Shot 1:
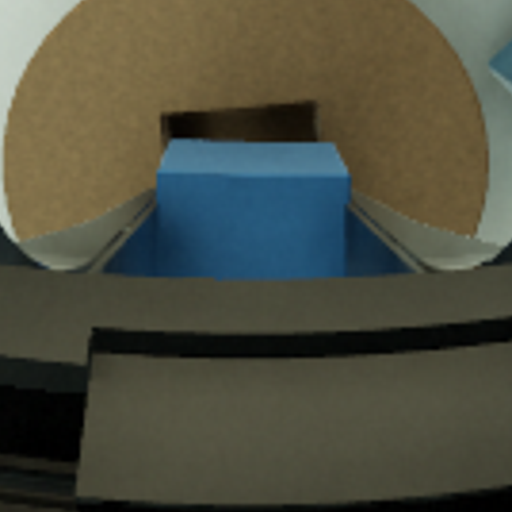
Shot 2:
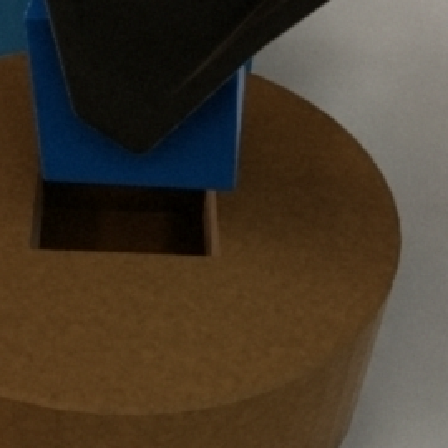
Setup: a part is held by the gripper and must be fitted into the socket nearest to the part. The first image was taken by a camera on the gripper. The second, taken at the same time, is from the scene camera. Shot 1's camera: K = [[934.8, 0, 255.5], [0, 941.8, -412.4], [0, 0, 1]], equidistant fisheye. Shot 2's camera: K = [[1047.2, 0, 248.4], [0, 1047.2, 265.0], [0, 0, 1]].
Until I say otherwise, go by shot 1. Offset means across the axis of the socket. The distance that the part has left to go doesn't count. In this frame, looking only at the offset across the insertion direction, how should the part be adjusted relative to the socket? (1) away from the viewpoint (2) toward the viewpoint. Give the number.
2
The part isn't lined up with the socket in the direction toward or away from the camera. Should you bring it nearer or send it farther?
Nearer
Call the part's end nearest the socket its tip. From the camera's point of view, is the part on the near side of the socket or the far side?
The far side.
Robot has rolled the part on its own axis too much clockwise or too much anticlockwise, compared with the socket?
clockwise
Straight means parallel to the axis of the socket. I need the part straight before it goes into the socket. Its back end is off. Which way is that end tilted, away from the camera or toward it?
Toward the camera.
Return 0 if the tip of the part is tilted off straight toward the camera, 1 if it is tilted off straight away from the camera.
1
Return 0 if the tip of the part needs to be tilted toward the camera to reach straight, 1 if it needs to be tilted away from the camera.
0
